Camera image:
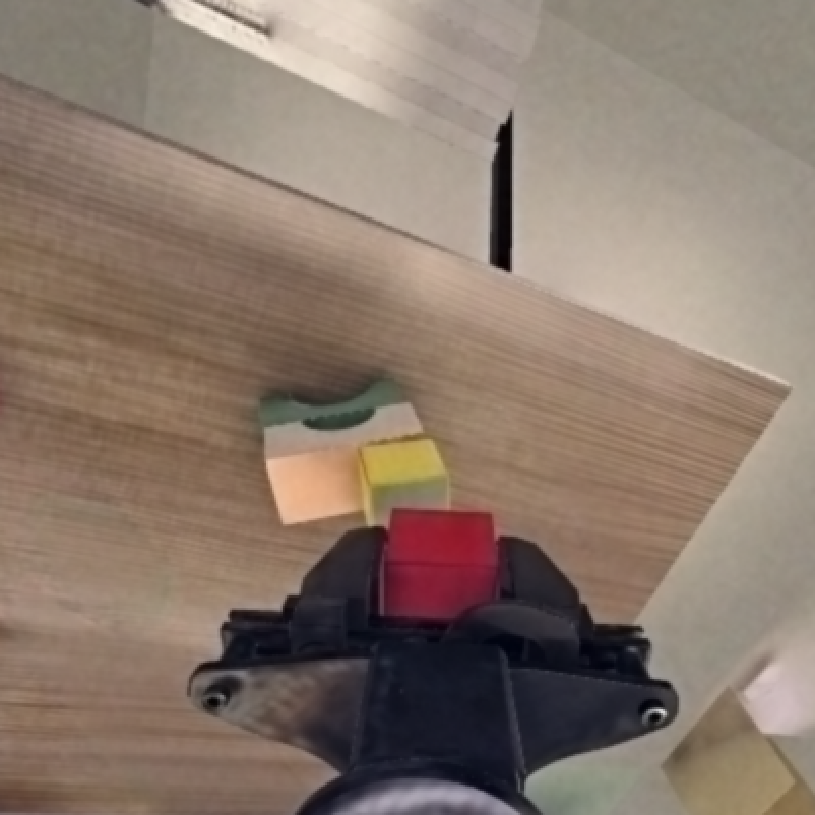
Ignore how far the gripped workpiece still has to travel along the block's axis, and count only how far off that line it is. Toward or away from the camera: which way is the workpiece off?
Toward the camera
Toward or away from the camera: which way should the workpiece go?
Away from the camera
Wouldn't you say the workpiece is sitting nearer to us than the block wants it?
Yes
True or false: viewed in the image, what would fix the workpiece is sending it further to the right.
False
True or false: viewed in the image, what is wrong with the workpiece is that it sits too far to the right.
True
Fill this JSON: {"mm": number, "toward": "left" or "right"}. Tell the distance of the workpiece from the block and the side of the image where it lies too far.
{"mm": 5.2, "toward": "right"}
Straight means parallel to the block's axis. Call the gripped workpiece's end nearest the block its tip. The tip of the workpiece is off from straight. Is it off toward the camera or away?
away
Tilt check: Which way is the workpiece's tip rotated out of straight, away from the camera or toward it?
The tip is rotated 7° away from the camera.
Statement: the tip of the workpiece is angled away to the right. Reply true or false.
true
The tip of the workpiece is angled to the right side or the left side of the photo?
It is angled to the right side.
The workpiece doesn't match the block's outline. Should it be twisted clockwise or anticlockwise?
anticlockwise
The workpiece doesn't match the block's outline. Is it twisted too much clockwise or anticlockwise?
clockwise
